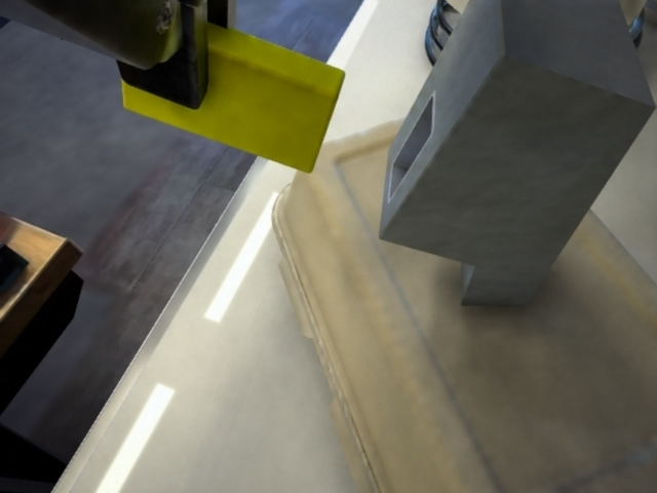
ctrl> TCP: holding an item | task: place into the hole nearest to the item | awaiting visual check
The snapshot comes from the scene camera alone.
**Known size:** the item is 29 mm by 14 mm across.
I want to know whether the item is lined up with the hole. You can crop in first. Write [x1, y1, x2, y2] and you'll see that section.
[200, 0, 560, 360]
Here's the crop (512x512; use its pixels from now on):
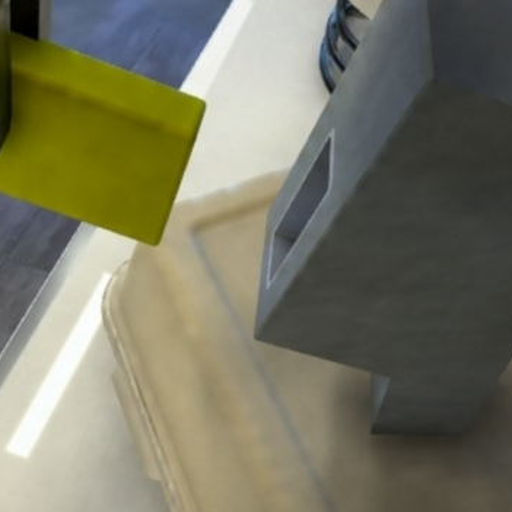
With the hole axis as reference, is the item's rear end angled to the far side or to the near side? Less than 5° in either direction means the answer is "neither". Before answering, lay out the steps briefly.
If it were straight, the item would be seen about 86° from end-on
It's seen about 89° from end-on
Its rear end leans 89 - 86 = 3° to the far side, so its leading end points to the near side
=> neither
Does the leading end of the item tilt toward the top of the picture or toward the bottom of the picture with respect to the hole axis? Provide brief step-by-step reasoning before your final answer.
Leading end at (182, 178)
30 mm back along its center line: (40, 127)
If it were straight, that would be at (37, 133)
The difference has a component of 7.5 px toward the top of the picture
At about 5.19 px/mm, that's 7.5 / 5.19 = 1.4 mm
Its rear end leans asin(1.4 / 30) = 3° that way, so its leading end points toward the bottom of the picture
=> Down
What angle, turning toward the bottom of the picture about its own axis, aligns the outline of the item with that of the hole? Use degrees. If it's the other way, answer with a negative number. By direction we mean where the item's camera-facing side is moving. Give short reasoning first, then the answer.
Across its leading end, its midline runs from (164, 230) to (203, 117)
Matched to the hole, that would run from (165, 224) to (201, 123)
So it's rolled about 7° toward the top of the picture
=> 7
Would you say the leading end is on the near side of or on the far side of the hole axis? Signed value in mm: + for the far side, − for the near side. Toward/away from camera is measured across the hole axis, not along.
-4.2
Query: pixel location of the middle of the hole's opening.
(297, 214)
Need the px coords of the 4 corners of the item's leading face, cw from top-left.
(209, 99), (197, 137), (157, 250), (170, 211)
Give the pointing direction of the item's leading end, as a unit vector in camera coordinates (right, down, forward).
[0.94, 0.32, 0.10]
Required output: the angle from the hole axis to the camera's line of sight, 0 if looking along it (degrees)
76°
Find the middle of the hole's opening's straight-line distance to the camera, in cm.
14.5 cm
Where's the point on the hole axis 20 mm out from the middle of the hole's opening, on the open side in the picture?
(210, 186)
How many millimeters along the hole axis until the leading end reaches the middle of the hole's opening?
26.5 mm
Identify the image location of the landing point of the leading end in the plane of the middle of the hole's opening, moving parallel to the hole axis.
(302, 215)
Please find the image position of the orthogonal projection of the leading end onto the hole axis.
(181, 177)
